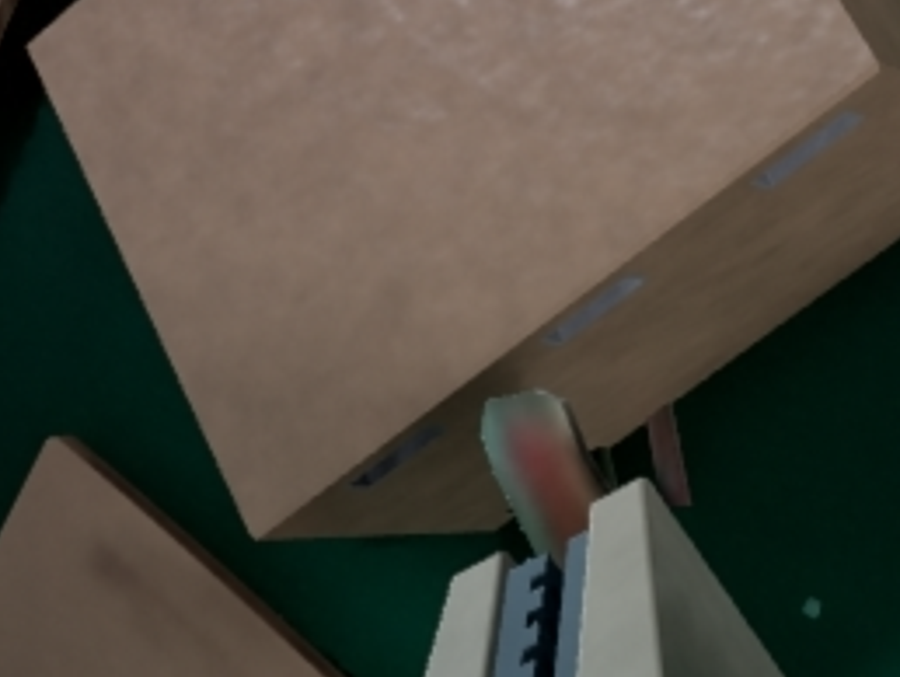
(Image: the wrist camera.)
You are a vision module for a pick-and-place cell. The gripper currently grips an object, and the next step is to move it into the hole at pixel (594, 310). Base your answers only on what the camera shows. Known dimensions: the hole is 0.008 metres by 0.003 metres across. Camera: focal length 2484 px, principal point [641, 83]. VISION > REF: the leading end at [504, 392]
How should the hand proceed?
Tilt the object's rear end 8 deg toward the viewer, pivoting on its leading end. Twist it 10 deg anticlockwise, as seen from its rear end. Shift the object 0.84 cm to the right and 0.32 cm away from the viewer. Then push it straight in.
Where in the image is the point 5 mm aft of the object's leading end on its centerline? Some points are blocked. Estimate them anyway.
[537, 453]
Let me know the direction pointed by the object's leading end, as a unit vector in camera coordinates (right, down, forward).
[-0.49, -0.84, 0.25]
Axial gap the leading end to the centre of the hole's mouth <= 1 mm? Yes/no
No
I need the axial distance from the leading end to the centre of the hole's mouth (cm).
0.33
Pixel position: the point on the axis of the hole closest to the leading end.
[614, 348]
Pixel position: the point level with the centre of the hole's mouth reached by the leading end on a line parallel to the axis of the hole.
[484, 353]
